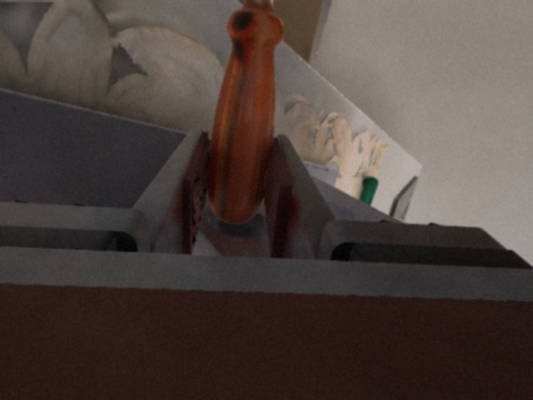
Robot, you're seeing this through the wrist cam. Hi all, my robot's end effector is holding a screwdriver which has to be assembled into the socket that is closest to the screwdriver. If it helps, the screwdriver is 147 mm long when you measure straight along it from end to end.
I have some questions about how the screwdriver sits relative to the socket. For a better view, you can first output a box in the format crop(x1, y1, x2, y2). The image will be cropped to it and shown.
crop(90, 0, 420, 330)
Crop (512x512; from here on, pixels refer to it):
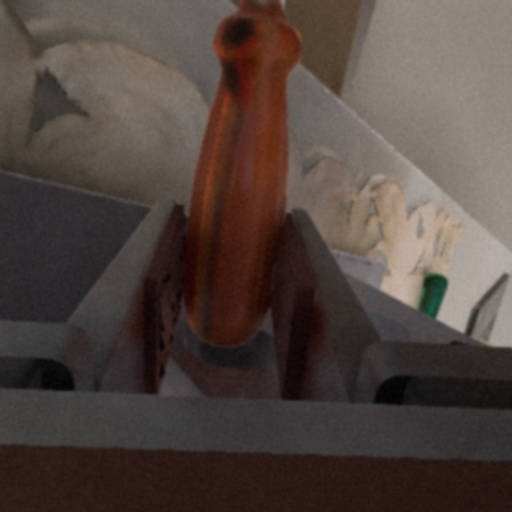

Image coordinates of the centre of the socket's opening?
(235, 345)

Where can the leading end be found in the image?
(222, 339)

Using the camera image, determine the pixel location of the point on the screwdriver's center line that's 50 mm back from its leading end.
(250, 108)

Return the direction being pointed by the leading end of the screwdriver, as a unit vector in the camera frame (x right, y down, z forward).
[-0.15, 0.91, 0.39]

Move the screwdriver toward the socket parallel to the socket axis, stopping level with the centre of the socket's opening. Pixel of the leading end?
(221, 346)

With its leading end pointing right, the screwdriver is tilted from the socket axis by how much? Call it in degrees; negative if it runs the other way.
1

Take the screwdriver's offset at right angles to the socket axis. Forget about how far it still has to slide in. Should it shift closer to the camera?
No

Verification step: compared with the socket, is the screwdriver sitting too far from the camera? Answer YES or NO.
NO

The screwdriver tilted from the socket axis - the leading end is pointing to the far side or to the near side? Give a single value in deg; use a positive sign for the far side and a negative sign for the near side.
2
